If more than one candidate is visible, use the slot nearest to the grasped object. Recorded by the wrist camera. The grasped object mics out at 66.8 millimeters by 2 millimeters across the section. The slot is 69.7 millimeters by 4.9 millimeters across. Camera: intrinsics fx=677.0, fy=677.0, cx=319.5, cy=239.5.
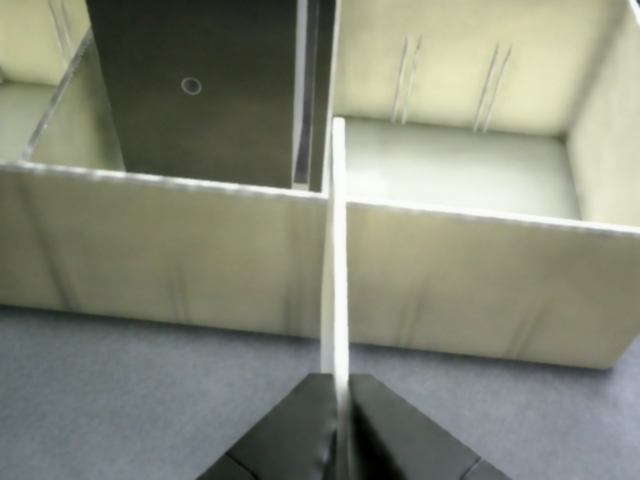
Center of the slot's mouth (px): [304, 96]
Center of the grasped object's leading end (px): [330, 220]
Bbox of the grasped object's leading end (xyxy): [321, 117, 343, 293]
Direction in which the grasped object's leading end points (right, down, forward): [0.01, -0.81, 0.58]
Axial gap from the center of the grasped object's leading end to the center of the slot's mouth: 45.9 mm
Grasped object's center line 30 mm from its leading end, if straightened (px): [320, 327]
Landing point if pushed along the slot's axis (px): [343, 98]

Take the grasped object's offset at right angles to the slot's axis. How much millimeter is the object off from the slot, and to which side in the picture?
10.9 mm to the right

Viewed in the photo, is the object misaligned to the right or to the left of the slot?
Right

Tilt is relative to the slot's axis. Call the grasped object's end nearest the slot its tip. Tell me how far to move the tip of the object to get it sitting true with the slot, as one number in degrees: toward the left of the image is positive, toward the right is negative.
-5°

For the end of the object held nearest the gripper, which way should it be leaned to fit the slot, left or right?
left

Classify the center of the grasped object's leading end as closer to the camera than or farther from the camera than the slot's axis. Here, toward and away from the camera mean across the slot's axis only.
Closer

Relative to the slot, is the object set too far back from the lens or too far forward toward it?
Too far forward toward the lens, 1.2 mm.

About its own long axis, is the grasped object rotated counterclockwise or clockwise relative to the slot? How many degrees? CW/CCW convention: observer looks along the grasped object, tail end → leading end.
Counterclockwise, 1 degree

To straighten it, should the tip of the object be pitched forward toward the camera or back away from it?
The tip should be pitched back away from the camera.

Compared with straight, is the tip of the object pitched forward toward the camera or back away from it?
The tip is pitched forward toward the camera.
